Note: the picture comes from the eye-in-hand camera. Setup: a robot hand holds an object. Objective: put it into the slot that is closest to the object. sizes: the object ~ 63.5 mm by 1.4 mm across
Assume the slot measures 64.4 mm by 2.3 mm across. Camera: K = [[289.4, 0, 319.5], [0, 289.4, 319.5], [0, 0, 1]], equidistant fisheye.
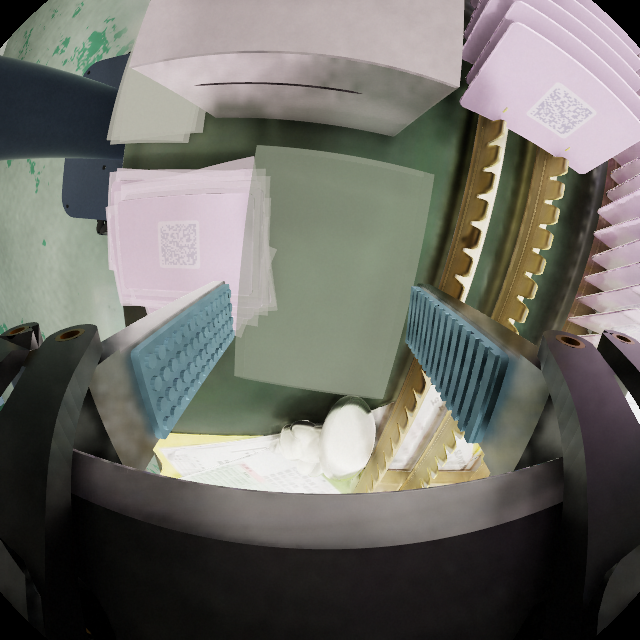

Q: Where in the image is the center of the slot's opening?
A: (274, 83)

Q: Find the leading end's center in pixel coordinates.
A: (346, 154)

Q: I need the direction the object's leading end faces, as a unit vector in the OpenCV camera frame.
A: [0.15, -0.93, -0.33]

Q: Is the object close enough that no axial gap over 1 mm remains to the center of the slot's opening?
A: no

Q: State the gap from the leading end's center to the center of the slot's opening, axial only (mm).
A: 25.6

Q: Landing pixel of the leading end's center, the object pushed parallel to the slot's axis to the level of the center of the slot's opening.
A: (357, 89)

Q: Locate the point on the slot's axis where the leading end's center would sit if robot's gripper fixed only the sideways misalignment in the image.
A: (263, 146)

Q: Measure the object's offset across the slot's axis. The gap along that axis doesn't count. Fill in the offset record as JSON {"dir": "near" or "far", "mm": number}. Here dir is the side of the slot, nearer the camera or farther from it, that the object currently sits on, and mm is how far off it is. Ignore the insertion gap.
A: {"dir": "near", "mm": 6.3}

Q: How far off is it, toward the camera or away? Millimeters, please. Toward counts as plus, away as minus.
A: +6.3 mm

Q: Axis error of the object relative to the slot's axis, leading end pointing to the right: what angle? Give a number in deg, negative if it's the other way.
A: 1

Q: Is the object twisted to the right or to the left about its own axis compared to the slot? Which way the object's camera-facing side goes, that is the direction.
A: left

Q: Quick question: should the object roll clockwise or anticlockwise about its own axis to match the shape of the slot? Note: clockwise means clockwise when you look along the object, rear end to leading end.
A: clockwise

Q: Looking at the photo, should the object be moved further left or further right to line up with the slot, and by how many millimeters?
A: Further left, 29.2 mm

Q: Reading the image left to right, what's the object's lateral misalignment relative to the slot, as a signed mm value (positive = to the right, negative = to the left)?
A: +29.2 mm

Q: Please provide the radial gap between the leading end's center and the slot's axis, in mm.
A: 29.9
